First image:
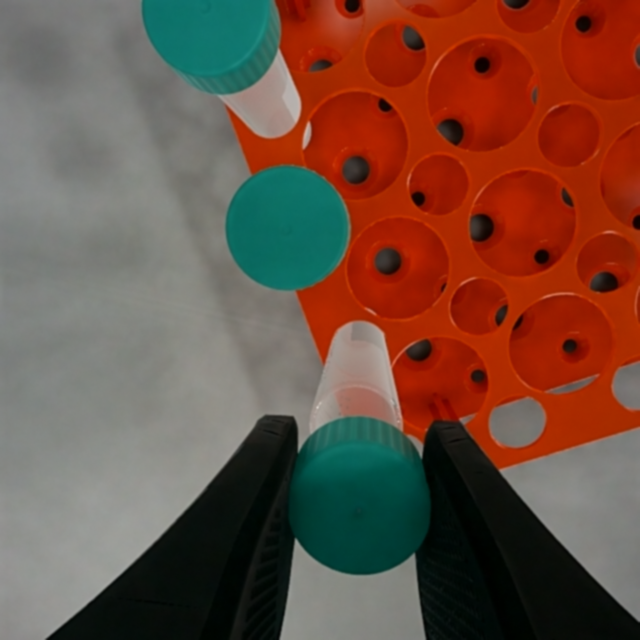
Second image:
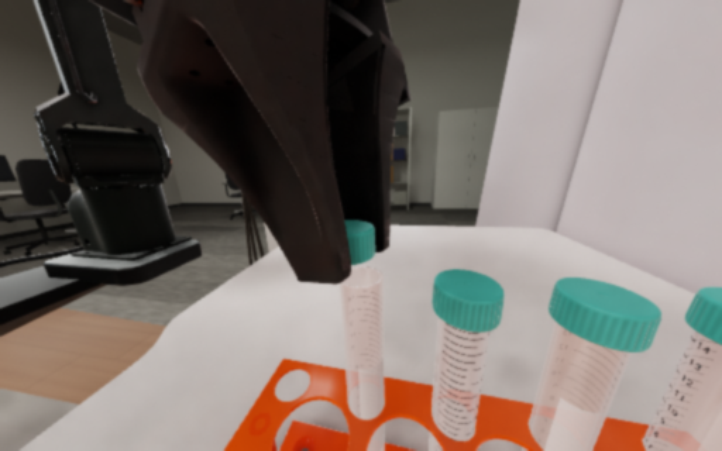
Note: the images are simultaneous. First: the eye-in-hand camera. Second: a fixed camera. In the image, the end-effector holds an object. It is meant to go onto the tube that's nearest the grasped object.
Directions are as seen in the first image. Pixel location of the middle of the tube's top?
x=355, y=426
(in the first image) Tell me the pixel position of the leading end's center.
x=358, y=477
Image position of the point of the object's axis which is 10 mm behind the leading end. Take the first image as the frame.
x=358, y=509
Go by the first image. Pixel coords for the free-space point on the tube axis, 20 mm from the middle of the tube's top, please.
x=354, y=478
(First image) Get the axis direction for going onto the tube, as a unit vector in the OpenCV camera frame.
[0.08, -0.16, 0.98]
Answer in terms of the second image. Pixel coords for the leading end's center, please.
x=347, y=253
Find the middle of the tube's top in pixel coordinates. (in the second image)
x=361, y=276
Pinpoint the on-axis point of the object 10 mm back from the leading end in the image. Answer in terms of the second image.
x=345, y=228
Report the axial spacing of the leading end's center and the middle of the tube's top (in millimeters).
8
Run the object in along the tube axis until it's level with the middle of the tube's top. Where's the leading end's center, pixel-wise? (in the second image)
x=348, y=273
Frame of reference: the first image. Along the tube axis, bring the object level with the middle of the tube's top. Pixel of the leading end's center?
x=358, y=456
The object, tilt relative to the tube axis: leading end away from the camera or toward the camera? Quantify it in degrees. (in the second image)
0 degrees
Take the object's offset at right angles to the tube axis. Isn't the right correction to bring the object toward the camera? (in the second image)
Yes
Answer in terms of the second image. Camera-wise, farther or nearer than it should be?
Farther
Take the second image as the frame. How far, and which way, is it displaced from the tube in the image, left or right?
5 mm left
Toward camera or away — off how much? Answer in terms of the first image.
6 mm away from the camera.
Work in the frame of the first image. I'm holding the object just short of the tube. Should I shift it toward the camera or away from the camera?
I should shift it toward the camera.
